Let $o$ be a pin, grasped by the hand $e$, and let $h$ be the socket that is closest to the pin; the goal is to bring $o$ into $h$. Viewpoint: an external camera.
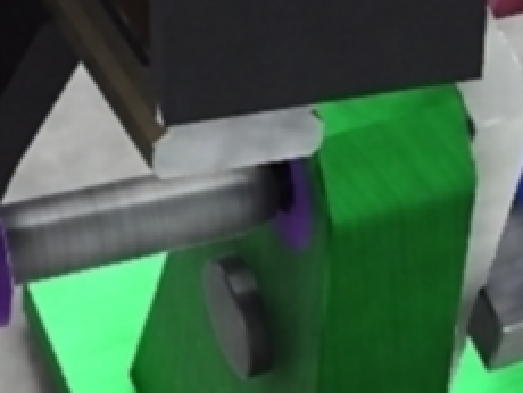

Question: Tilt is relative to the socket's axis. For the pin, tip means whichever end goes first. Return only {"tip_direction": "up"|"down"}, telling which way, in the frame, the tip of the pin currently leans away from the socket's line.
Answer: {"tip_direction": "down"}
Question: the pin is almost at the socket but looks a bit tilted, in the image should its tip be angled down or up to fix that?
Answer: its tip should be angled up.
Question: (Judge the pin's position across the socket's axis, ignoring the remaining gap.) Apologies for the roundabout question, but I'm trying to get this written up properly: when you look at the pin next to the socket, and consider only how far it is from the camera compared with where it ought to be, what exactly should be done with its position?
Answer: Move it closer to the camera
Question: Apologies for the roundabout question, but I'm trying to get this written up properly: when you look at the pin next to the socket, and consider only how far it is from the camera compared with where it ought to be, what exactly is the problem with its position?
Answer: It's too far from the camera
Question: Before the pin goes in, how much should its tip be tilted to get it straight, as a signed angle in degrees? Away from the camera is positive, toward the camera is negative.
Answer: -4°
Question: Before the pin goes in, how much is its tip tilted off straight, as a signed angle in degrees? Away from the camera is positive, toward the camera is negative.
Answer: +4°
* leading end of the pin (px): x=269, y=188
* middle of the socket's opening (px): x=276, y=165
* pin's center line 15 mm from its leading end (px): x=128, y=219
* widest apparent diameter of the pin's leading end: 66 px
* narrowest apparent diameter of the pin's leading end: 22 px
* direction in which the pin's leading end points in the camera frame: [0.89, -0.23, 0.39]
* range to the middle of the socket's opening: 22.5 cm
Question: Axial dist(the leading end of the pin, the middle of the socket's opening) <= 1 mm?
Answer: yes
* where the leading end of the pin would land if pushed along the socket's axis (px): x=277, y=186
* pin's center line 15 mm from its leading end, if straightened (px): x=129, y=232
